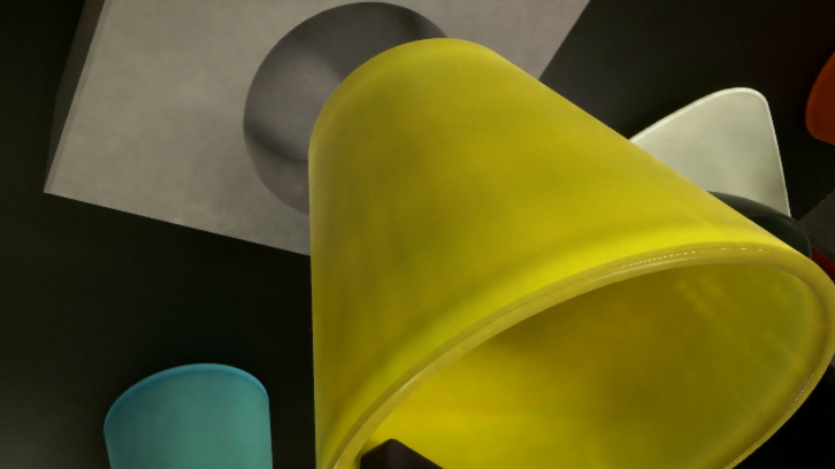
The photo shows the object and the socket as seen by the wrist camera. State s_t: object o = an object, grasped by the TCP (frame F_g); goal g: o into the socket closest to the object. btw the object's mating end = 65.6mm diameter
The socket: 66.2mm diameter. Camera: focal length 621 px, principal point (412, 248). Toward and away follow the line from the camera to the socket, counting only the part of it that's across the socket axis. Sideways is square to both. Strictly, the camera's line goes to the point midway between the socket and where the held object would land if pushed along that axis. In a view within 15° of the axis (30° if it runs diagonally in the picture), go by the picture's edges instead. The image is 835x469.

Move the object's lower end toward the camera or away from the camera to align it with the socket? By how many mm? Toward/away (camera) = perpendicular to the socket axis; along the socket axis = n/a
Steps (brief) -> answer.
Leading end at (422, 147), socket at (362, 122)
Gap along the axis ≈ 33.4 mm
Pushed straight in, it lands at (378, 90)
Its miss has a component of 15.7 px toward the camera
Scale that way ≈ 3.14 px/mm
Offset = 15.7 / 3.14 = 5.0 mm
Final answer: 5.0 mm away

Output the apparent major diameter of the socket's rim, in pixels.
235

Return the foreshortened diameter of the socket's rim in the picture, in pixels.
206

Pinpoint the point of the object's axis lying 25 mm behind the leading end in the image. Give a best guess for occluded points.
(456, 210)

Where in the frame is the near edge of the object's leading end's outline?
(362, 60)

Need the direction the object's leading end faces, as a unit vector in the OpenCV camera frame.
[-0.28, -0.65, 0.71]
